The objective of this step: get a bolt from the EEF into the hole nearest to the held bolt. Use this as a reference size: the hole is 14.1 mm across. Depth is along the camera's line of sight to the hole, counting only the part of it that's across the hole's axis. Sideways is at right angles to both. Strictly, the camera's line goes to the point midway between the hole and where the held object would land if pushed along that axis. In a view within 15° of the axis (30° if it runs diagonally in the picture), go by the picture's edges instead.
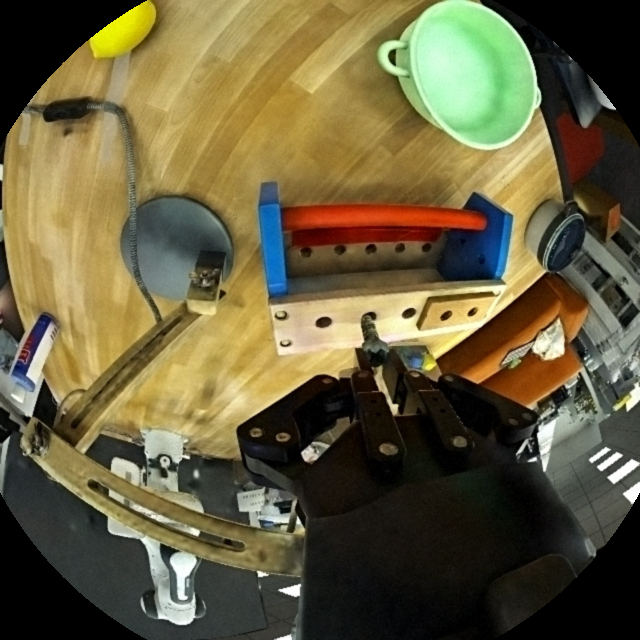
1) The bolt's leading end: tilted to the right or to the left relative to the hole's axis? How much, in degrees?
3° right
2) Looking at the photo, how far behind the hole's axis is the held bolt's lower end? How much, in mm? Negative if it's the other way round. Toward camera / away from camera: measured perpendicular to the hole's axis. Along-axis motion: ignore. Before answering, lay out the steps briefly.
Leading end at [366, 319], hole at [369, 317]
Gap along the axis ≈ 7.8 mm
Pushed straight in, it lands at [363, 312]
Its miss has a component of 6.9 px toward the viewer
Scale that way ≈ 0.72 px/mm
Offset = 6.9 / 0.72 = 9.6 mm
Final answer: -9.6
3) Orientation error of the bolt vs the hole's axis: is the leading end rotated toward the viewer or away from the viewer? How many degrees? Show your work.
If it were straight, the bolt would be seen about 52° from end-on
It's seen about 31° from end-on
Its rear end leans 52 - 31 = 21° toward the viewer, so its leading end points away from the viewer
Final answer: 21° away
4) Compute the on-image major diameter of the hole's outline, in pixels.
16
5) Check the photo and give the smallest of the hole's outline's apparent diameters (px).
10
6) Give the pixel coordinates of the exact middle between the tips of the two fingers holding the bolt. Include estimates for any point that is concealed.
[373, 361]
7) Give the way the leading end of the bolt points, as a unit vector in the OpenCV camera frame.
[0.03, -0.51, 0.86]
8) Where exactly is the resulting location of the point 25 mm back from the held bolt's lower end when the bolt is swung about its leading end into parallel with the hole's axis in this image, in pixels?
[375, 342]
